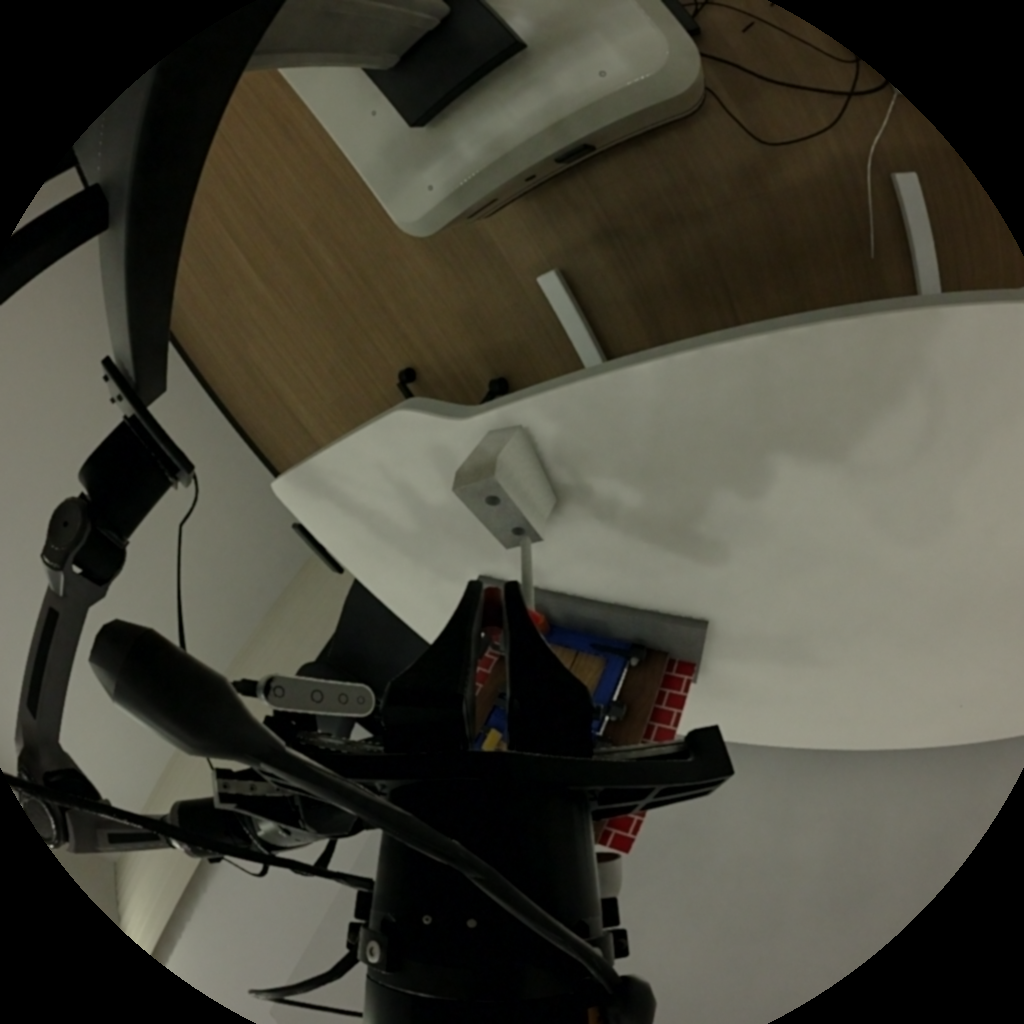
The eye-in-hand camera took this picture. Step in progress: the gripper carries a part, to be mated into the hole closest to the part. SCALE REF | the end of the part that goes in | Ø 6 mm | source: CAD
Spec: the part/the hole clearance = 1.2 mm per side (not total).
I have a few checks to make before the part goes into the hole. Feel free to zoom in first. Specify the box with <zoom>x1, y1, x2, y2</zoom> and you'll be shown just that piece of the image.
<zoom>470, 490, 570, 590</zoom>
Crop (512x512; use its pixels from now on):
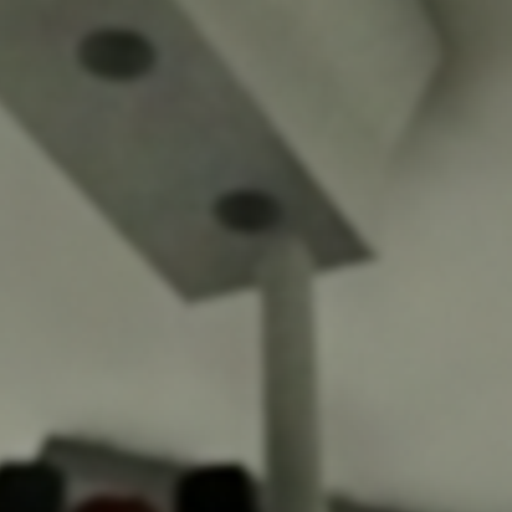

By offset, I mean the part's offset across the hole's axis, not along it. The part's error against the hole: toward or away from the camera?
Toward

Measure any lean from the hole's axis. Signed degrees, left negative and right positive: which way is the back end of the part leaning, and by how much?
+4°

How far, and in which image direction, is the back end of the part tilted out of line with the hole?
4° to the right

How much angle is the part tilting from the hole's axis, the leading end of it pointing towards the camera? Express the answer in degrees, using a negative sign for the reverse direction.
-7

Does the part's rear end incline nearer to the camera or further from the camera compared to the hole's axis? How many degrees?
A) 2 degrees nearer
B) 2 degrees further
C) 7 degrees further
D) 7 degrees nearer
D

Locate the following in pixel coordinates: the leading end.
[285, 239]

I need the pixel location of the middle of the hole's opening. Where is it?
[248, 211]

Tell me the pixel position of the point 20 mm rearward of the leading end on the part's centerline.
[290, 384]

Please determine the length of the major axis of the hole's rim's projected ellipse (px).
74

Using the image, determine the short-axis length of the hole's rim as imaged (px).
43

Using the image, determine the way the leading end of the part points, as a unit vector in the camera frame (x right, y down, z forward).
[0.00, -0.70, 0.72]

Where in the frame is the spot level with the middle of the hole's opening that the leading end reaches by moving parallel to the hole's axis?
[287, 198]
